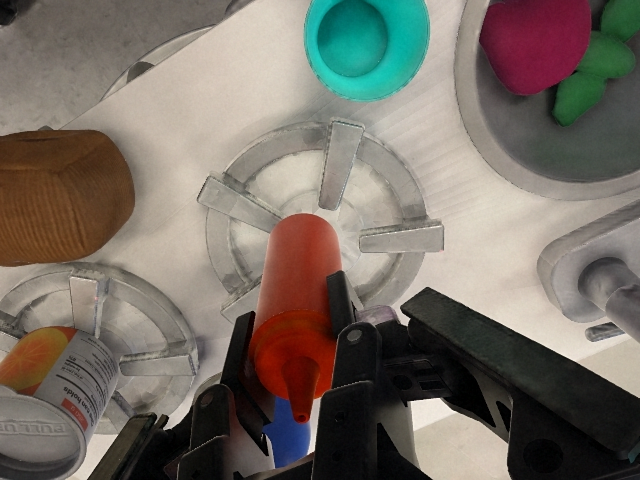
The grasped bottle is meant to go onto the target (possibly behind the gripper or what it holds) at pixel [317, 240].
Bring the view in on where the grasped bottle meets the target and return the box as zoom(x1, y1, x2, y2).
zoom(110, 150, 440, 480)
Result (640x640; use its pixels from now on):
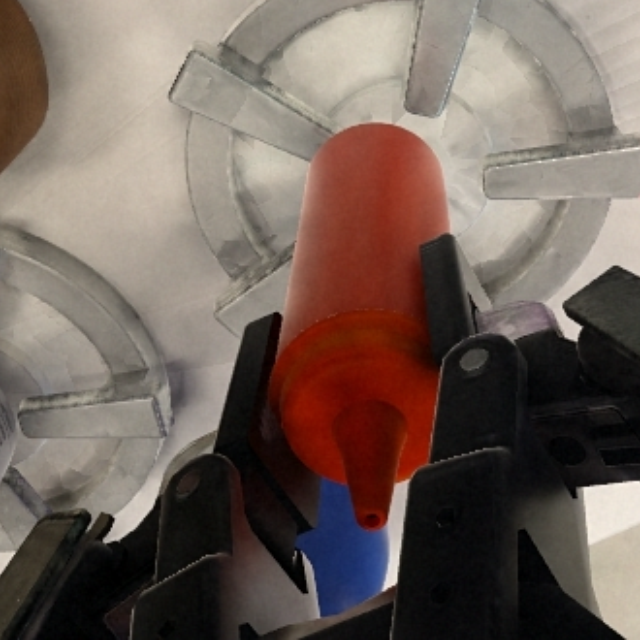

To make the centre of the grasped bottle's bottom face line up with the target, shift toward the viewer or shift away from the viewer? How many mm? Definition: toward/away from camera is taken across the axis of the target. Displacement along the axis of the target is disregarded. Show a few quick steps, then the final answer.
Leading end at (375, 184), target at (402, 176)
Gap along the axis ≈ 34.2 mm
Pushed straight on, it lands at (376, 138)
Its miss has a component of 38.4 px toward the viewer
Scale that way ≈ 3.12 px/mm
Offset = 38.4 / 3.12 = 12.3 mm
Answer: Away, 12.3 mm

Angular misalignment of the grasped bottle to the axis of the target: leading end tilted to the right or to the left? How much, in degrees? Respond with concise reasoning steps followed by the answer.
Leading end at (375, 184)
50 mm back along its center line: (373, 288)
If it were straight, that would be at (372, 282)
The difference has a component of 1.5 px to the right
At about 4.84 px/mm, that's 1.5 / 4.84 = 0.3 mm
Its back end leans asin(0.3 / 50) = 0° that way
Answer: 0°

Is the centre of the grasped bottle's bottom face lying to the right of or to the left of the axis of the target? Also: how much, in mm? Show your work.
Leading end at (375, 184), target at (402, 176)
Gap along the axis ≈ 34.2 mm
Pushed straight on, it lands at (376, 138)
Its miss has a component of 25.2 px to the left
Scale that way ≈ 3.36 px/mm
Offset = 25.2 / 3.36 = 7.5 mm
Answer: Left, 7.5 mm

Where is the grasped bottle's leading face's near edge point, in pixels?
(374, 120)

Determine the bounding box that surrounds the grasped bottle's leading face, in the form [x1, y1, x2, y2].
[306, 121, 443, 244]

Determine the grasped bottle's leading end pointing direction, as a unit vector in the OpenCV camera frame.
[-0.03, -0.42, 0.91]

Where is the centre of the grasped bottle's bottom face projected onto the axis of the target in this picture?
(404, 227)

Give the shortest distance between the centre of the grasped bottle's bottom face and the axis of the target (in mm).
14.4 mm
